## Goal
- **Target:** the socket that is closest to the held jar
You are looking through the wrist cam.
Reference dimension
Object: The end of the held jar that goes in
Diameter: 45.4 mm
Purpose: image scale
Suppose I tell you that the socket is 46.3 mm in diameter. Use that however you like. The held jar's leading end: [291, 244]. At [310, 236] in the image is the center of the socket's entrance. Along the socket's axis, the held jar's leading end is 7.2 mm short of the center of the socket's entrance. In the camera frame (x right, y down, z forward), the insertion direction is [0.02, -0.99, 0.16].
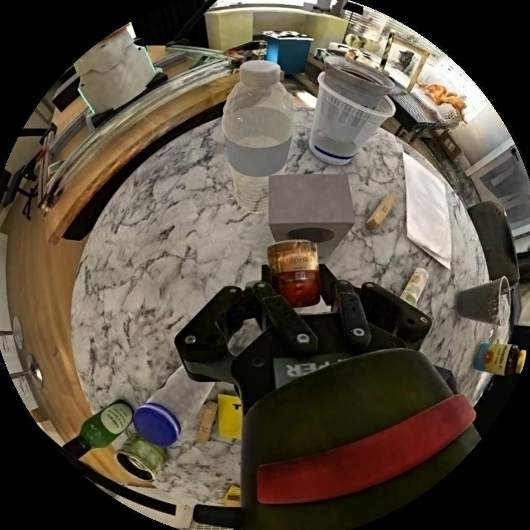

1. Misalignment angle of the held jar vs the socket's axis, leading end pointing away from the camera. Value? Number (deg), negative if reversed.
-3
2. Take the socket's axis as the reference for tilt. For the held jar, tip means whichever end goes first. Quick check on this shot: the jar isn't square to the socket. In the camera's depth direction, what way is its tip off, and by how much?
Toward the camera, 3°
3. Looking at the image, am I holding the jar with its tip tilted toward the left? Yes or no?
Yes
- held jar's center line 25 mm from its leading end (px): [293, 272]
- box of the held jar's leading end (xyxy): [269, 238, 312, 249]
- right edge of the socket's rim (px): [335, 236]
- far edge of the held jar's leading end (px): [292, 248]
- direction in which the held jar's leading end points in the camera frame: [-0.07, -0.99, 0.13]
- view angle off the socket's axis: 72 degrees
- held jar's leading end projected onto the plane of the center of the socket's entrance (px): [291, 236]
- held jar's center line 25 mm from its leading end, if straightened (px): [291, 272]
